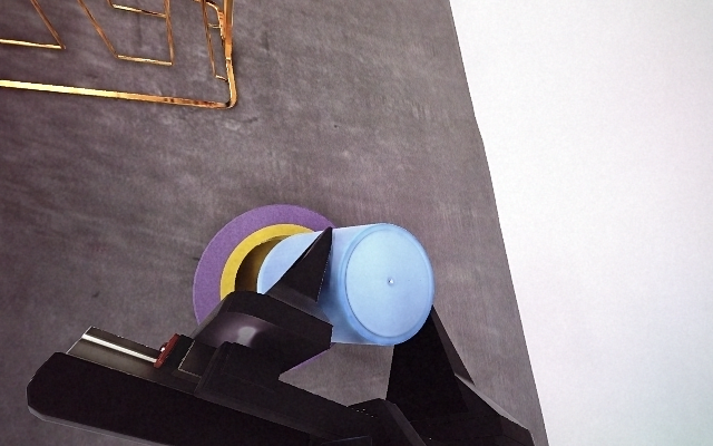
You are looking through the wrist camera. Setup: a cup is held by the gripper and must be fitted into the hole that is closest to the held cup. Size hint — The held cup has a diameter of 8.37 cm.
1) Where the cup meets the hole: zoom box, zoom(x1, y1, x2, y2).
zoom(190, 130, 460, 400)
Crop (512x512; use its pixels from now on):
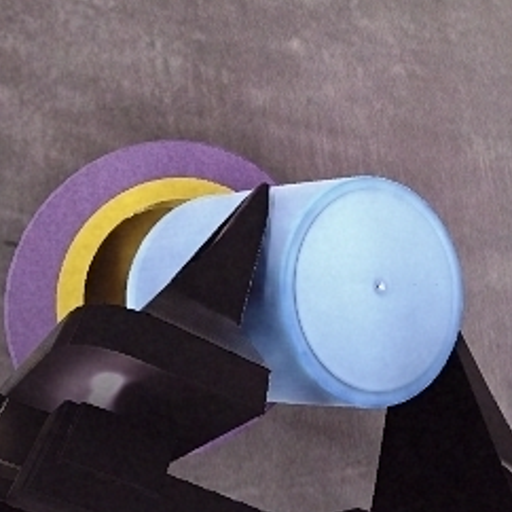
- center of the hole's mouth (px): (184, 290)
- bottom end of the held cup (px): (228, 291)
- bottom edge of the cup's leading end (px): (227, 396)
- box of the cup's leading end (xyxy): [125, 194, 313, 396]
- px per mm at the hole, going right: 2.2
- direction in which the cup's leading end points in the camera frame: [-0.50, 0.20, 0.84]
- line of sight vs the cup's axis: 21 deg
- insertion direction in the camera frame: [-0.45, 0.17, 0.88]
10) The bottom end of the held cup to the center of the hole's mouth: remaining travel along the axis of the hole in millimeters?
Can't tell exactly when looking along the axis: roughly 17 to 43 mm. A look from the side would settle it.
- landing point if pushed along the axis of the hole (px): (213, 289)
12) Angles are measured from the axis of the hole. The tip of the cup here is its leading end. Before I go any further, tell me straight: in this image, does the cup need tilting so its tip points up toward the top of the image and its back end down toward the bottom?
Yes
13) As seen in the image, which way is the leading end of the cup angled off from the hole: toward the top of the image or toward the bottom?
bottom
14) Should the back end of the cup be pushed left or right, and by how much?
Left, 4°
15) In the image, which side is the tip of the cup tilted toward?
Left
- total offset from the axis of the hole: 13.3 mm
